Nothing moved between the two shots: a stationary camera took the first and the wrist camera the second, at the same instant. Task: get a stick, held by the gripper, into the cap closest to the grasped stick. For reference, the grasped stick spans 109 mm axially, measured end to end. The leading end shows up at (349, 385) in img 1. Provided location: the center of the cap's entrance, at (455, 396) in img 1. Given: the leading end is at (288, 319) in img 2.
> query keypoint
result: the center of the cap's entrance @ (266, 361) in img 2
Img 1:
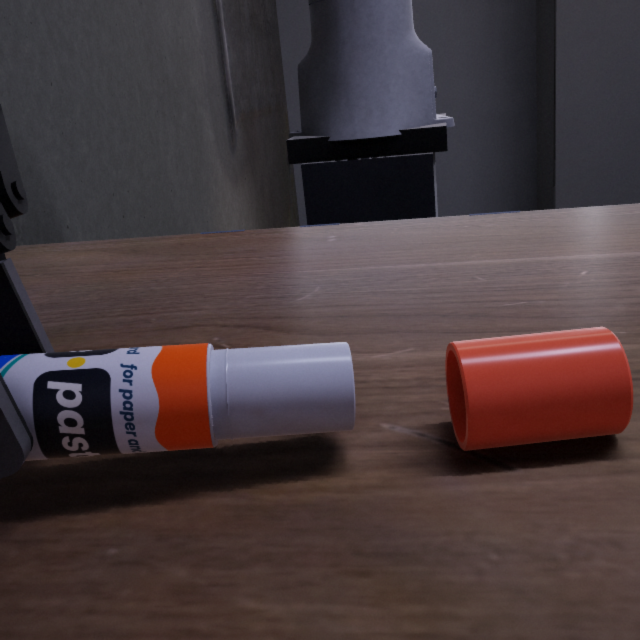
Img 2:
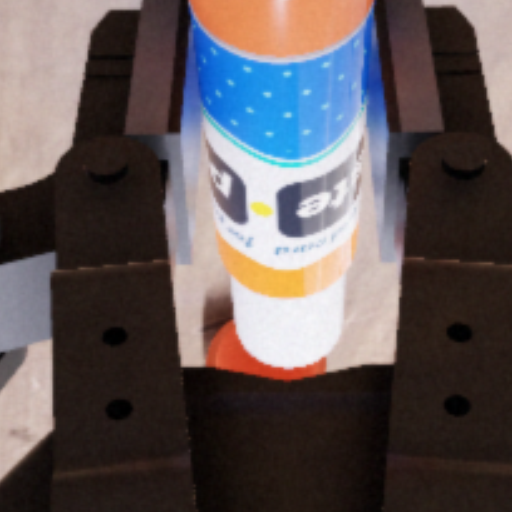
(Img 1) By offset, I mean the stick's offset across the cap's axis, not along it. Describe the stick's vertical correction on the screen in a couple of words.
Move it down
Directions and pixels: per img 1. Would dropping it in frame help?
Yes
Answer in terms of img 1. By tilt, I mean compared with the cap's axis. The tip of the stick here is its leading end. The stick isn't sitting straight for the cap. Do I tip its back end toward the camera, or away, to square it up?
Away
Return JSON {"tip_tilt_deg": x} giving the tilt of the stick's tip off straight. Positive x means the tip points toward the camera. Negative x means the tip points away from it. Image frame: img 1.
{"tip_tilt_deg": -4.7}
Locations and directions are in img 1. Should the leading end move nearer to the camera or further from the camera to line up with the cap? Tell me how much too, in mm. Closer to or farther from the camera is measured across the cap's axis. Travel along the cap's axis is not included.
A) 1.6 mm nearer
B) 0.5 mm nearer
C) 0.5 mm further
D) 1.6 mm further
A
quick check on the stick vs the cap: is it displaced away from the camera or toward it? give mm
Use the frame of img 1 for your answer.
away from the camera, 1.6 mm
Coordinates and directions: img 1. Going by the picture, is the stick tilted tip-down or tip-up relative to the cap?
tip-down
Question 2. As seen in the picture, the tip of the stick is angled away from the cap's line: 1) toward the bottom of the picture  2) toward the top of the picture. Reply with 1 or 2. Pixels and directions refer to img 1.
1
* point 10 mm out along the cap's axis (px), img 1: (412, 400)
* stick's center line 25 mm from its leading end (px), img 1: (242, 392)
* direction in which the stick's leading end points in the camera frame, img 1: [1.00, -0.06, 0.07]
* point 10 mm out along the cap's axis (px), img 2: (268, 337)
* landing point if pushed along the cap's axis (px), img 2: (283, 377)
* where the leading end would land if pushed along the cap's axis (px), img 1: (452, 375)
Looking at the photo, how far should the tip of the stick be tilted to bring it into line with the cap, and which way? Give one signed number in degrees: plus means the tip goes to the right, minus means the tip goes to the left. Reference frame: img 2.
-3.0°
